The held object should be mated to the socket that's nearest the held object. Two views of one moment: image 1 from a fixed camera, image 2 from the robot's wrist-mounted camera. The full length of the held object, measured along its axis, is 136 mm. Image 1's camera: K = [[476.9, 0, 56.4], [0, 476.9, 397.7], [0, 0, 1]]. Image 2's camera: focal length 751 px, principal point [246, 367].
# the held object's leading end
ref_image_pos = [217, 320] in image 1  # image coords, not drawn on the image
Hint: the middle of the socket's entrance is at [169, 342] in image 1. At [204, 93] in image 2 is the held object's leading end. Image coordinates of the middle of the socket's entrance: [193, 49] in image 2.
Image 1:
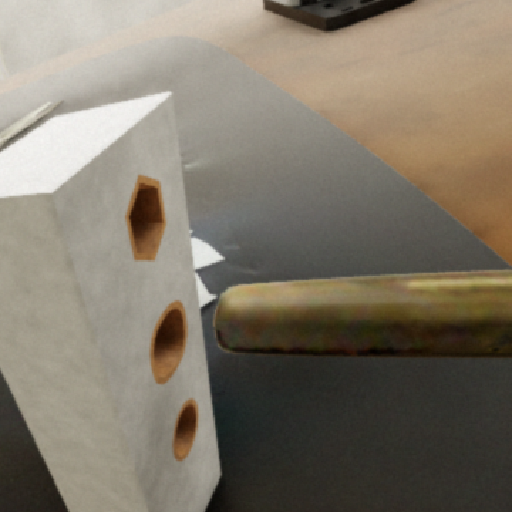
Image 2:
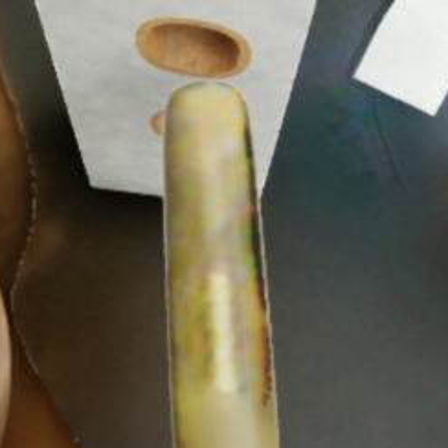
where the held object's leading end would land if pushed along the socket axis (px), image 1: [171, 316]
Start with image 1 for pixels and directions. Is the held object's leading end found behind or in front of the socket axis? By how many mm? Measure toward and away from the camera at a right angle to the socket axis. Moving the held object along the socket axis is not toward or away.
in front, 1 mm
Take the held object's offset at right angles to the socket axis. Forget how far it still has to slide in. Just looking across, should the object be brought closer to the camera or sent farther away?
farther away
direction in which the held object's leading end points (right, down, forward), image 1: [-0.87, -0.06, 0.48]
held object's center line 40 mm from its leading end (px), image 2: [221, 380]
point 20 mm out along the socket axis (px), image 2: [177, 179]
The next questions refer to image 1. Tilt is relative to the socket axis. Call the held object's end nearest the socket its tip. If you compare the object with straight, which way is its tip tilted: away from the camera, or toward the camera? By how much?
Toward the camera, 7 degrees
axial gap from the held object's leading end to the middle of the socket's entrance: 9 mm
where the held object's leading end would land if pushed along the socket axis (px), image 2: [211, 35]
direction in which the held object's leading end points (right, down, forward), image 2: [-0.06, -0.99, 0.14]
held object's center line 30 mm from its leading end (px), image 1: [423, 315]
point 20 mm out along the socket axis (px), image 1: [279, 354]
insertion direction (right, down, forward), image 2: [0.10, -0.98, 0.16]
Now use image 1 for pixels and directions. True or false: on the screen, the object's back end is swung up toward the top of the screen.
True
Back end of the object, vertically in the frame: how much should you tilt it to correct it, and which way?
6°, down
